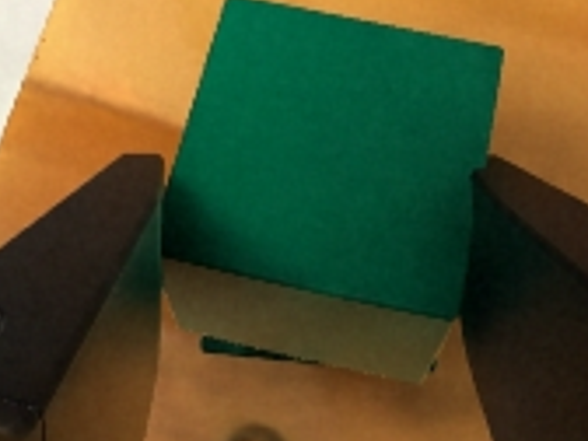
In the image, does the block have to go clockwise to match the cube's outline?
No.

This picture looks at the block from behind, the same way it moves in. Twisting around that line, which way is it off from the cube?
Clockwise.

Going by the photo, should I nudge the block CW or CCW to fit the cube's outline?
Nudge it 7.6° CCW.

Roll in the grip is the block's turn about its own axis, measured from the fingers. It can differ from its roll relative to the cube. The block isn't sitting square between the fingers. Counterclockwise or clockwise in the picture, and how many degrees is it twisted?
Clockwise, 14.8°

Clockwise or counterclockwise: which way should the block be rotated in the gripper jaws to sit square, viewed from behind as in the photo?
Counterclockwise

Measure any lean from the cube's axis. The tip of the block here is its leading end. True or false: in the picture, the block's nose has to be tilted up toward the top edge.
True

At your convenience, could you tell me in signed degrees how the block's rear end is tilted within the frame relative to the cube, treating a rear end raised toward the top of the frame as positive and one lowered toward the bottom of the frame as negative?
+12.8°

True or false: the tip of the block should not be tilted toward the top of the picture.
False
